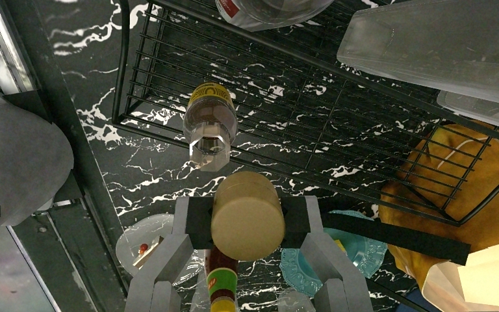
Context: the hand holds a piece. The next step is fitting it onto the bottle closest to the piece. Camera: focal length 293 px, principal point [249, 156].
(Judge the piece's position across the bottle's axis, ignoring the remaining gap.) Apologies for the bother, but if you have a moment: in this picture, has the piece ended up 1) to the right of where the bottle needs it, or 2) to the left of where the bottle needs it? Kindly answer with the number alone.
1
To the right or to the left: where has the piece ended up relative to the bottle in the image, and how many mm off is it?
To the right, 15.9 mm
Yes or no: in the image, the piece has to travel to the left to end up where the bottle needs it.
Yes
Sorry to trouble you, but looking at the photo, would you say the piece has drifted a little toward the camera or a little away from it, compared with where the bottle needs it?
away
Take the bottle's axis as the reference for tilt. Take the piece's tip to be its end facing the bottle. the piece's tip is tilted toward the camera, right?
no
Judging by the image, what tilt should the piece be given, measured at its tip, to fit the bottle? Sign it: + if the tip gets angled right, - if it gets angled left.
-3.7°
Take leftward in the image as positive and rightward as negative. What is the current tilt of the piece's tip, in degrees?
-3.7°
